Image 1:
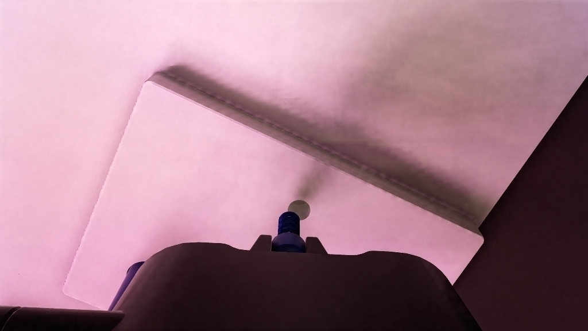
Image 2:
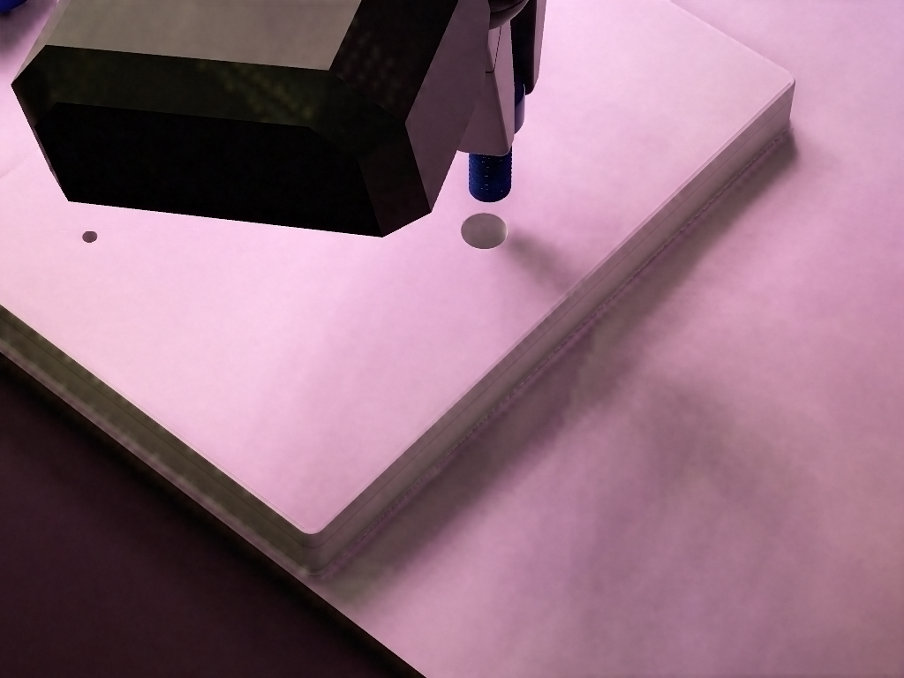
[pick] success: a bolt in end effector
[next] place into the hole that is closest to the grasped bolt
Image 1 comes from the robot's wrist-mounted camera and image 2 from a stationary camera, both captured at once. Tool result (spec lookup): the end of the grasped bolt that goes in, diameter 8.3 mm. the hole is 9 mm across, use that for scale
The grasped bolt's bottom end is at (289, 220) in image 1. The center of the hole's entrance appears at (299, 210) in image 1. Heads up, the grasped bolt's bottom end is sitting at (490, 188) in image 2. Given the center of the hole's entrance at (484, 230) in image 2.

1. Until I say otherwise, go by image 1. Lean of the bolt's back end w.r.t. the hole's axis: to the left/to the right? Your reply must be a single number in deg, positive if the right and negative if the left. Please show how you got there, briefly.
Leading end at (289, 220)
20 mm back along its center line: (287, 246)
If it were straight, that would be at (288, 246)
The difference has a component of 0.6 px to the left
At about 2.83 px/mm, that's 0.6 / 2.83 = 0.2 mm
Its back end leans asin(0.2 / 20) = 1° that way, so its leading end points to the right
Final answer: -1
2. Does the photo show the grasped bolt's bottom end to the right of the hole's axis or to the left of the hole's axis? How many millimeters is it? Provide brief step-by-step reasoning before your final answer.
Leading end at (289, 220), hole at (299, 210)
Gap along the axis ≈ 8.5 mm
Pushed straight in, it lands at (289, 210)
Its miss has a component of 9.7 px to the left
Scale that way ≈ 2.48 px/mm
Offset = 9.7 / 2.48 = 3.9 mm
Final answer: Left, 3.9 mm
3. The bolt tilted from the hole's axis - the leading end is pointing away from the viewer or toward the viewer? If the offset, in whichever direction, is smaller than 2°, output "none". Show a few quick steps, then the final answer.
If it were straight, the bolt would be seen about 28° from end-on
It's seen about 28° from end-on
Its back end leans 28 - 28 = 0°
Final answer: none
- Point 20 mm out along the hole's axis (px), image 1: (299, 235)
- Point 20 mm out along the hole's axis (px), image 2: (485, 164)
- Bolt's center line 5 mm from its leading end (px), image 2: (490, 171)
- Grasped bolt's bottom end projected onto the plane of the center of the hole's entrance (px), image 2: (489, 216)
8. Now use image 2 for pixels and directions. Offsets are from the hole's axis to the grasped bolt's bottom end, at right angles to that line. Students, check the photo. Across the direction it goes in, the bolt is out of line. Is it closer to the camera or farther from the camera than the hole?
Farther
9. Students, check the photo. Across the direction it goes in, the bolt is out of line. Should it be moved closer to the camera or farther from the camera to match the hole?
Closer
